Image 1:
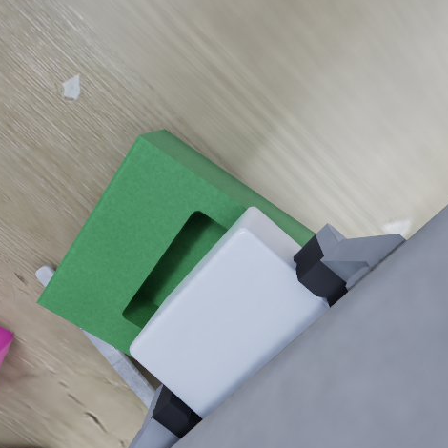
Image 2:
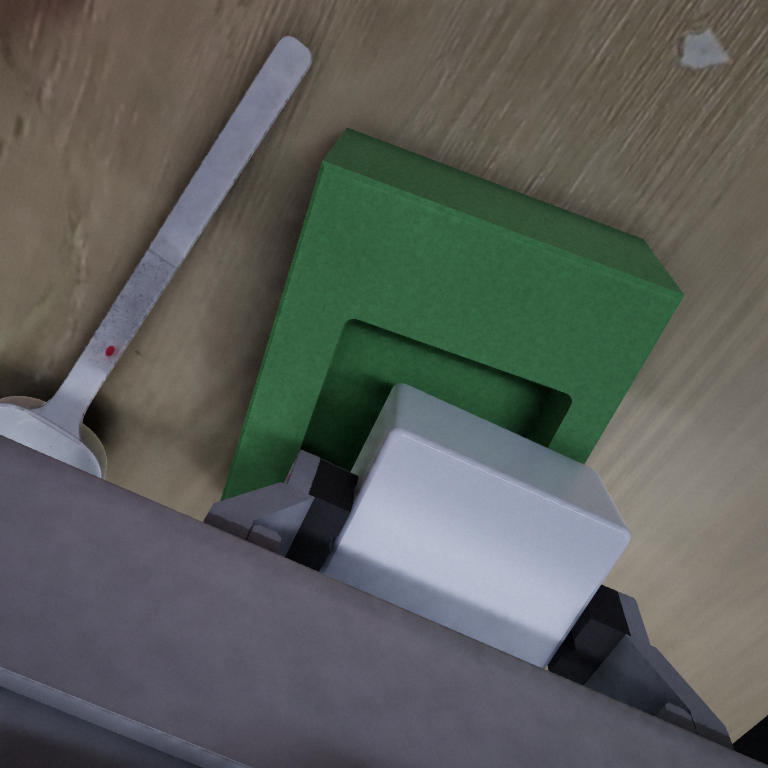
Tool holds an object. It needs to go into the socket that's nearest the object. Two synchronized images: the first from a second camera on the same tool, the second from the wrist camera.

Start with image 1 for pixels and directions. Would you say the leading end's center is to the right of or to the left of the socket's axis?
Right

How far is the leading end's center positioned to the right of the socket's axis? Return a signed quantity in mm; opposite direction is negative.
16.9

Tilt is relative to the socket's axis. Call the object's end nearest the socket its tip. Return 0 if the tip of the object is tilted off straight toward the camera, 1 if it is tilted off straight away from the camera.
1
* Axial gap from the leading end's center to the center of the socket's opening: 6.2 mm
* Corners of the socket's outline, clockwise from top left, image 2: [346, 315], [575, 396], [481, 566], [281, 501]
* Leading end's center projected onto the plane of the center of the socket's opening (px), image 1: [258, 294]
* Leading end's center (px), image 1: [259, 304]
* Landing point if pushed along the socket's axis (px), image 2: [449, 502]
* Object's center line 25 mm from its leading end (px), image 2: [454, 574]
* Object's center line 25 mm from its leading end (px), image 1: [252, 347]
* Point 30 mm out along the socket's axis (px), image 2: [414, 529]
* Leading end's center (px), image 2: [449, 518]

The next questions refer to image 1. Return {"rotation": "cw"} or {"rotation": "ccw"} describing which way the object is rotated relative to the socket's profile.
{"rotation": "cw"}

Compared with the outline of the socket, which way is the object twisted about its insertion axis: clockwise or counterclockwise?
It's twisted clockwise.
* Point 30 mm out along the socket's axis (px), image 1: [209, 359]

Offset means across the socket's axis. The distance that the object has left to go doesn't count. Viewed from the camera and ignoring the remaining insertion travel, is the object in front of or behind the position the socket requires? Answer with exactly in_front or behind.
in_front

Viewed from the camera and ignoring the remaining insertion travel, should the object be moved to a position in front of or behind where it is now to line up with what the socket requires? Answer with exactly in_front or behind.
behind
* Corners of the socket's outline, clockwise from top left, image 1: [195, 208], [316, 287], [233, 382], [119, 315]
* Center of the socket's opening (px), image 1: [215, 302]
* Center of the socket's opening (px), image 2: [420, 451]

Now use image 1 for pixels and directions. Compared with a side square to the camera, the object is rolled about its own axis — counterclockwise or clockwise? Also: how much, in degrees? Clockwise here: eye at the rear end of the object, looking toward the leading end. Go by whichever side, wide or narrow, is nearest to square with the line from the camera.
Clockwise, 34°

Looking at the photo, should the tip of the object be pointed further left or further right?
It should be pointed further left.

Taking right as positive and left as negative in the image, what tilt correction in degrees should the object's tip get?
-8°
